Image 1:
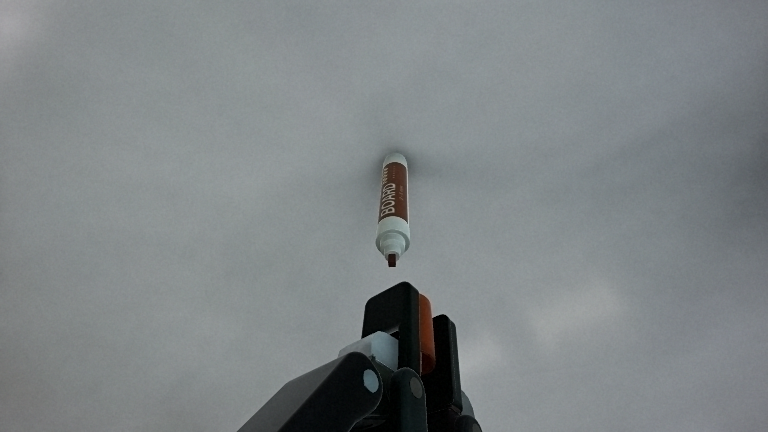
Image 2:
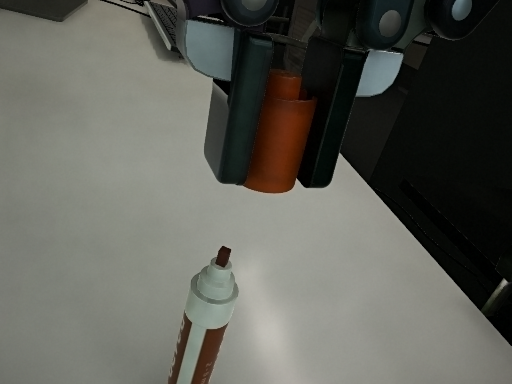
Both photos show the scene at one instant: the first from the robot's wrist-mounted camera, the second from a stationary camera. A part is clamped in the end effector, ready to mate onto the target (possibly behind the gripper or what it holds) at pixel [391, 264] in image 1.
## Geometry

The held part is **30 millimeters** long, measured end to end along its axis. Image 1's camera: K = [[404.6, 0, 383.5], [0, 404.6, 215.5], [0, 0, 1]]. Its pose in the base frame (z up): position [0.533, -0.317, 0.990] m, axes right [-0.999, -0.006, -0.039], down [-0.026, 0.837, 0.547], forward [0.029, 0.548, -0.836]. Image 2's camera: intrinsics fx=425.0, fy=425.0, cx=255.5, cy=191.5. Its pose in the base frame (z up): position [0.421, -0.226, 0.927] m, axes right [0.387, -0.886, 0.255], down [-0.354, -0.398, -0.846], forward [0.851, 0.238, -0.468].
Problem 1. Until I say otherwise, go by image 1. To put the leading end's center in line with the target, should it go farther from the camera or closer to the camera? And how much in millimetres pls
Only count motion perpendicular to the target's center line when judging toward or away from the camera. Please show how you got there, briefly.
Image 1: leading end at (408, 305), target at (391, 264)
Image 2: leading end at (263, 179), target at (225, 249)
Let g be the gap along the axis, d the offset away from image 1's camera, and s the offset to the right in image 1
s ≈ 7.3 mm
In image 1 it looks 16.1 mm out along the axis: 0.64 g + 0.77 d - 0.02 s = 16.1
In image 2 it looks 4.9 mm across the axis (right is positive): -0.96 d - 0.29 s = 4.9
Solving: g = 34.2 mm, d = -7.3 mm
Answer: 7.3 mm farther
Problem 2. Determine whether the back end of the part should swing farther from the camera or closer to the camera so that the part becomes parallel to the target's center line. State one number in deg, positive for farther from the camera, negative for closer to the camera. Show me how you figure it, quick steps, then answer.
If it were straight, the part would be seen about 46° from end-on
It's seen about 51° from end-on
Its back end leans 51 - 46 = 5° farther from the camera, so its leading end points closer to the camera
Answer: -5
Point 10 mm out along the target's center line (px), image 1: (391, 278)
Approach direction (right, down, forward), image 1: [0.04, -0.55, 0.84]
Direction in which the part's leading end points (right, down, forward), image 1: [0.06, -0.63, 0.78]
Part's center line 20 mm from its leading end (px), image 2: (276, 111)
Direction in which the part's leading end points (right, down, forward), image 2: [-0.17, 0.89, 0.43]
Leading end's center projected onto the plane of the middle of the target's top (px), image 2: (235, 269)
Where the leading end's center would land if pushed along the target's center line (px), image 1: (407, 252)
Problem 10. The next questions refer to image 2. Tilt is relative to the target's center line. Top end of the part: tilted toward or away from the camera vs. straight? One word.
away
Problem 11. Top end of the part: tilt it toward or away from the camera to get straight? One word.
toward
